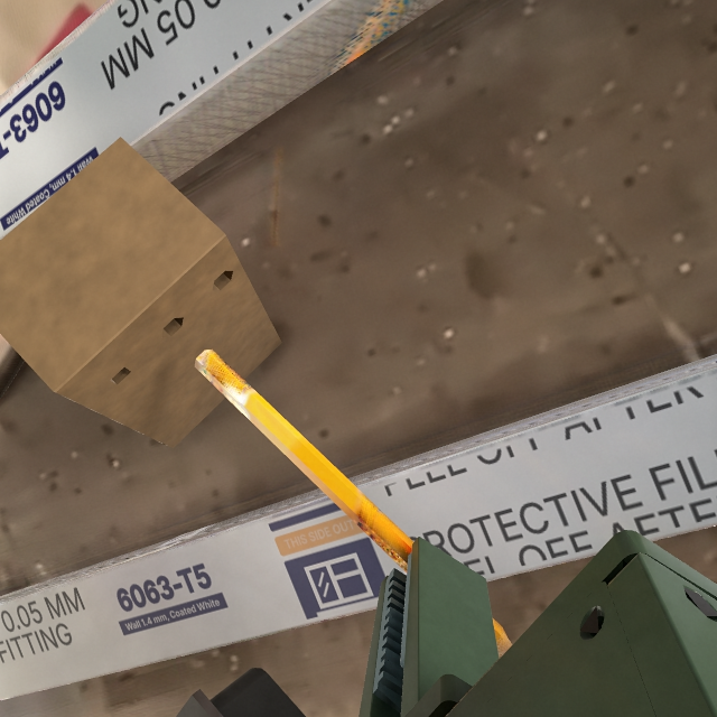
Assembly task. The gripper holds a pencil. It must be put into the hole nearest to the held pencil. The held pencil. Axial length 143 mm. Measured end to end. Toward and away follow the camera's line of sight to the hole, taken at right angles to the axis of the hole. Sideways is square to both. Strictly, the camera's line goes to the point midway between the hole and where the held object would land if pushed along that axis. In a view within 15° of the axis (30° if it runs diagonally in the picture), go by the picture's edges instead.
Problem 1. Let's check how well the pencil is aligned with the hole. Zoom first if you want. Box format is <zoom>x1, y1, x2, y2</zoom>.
<zoom>130, 290, 280, 440</zoom>
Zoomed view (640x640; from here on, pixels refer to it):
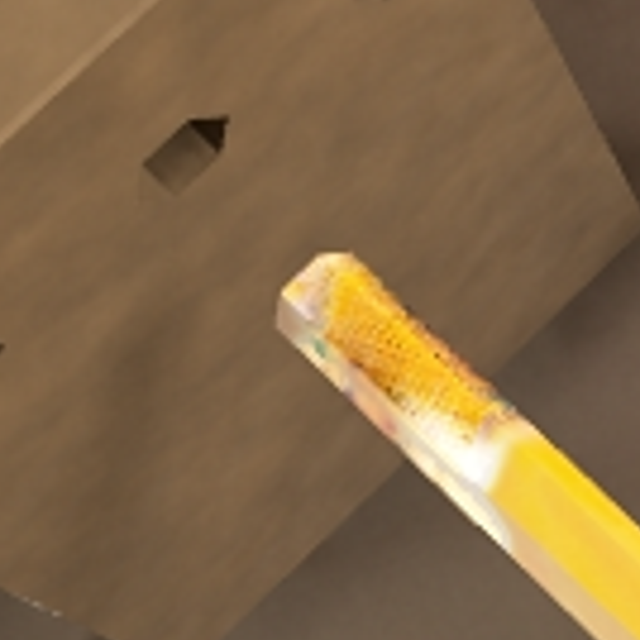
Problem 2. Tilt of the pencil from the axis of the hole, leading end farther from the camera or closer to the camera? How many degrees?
3° farther
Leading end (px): [312, 288]
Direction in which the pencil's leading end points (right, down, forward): [-0.72, -0.64, 0.26]
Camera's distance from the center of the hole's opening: 24.5 cm
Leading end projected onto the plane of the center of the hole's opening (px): [189, 165]
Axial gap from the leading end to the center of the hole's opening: 14.8 mm
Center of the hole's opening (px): [181, 159]
